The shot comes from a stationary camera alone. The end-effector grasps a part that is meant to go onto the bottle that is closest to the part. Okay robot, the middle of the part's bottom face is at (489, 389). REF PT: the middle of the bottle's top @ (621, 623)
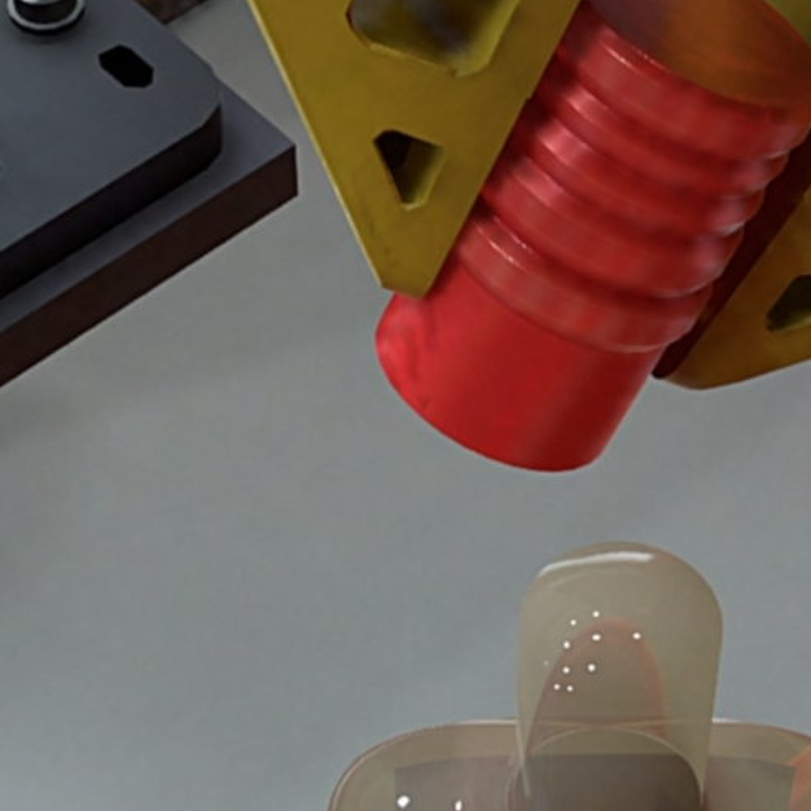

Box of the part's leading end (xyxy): [371, 305, 606, 477]
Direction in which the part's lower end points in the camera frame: [-0.43, 0.72, 0.54]
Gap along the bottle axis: 38 mm
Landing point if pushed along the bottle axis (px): (484, 653)

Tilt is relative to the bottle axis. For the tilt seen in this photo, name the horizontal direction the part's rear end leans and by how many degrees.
Right, 24°

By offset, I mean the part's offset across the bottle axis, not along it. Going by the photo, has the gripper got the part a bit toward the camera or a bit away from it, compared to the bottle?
A bit toward the camera, 4 mm.

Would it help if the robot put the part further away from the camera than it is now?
Yes

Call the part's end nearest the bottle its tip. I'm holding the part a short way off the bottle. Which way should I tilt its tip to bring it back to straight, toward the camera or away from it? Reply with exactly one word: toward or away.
away

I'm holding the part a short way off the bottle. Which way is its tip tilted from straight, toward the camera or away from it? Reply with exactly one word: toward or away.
toward
